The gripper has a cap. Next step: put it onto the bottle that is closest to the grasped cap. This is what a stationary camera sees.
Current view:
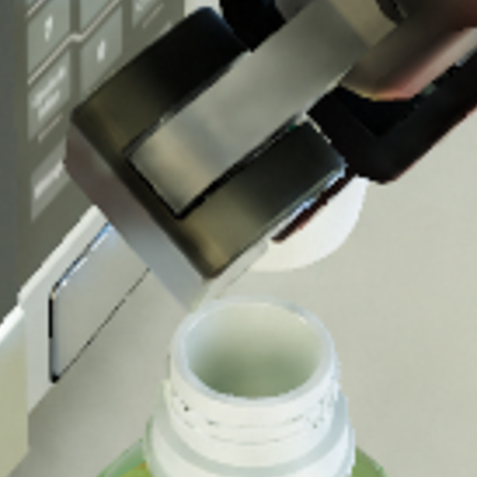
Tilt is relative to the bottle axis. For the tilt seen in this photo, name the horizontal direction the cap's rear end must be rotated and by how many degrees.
Left, 8.5°

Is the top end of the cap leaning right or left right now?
Right

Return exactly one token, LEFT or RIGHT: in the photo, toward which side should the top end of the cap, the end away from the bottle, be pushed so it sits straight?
LEFT

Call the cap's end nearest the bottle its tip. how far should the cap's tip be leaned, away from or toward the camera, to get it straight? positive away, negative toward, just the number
-11.3°

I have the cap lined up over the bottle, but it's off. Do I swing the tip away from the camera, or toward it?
Toward the camera.

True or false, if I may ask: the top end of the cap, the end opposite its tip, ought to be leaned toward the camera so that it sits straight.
False
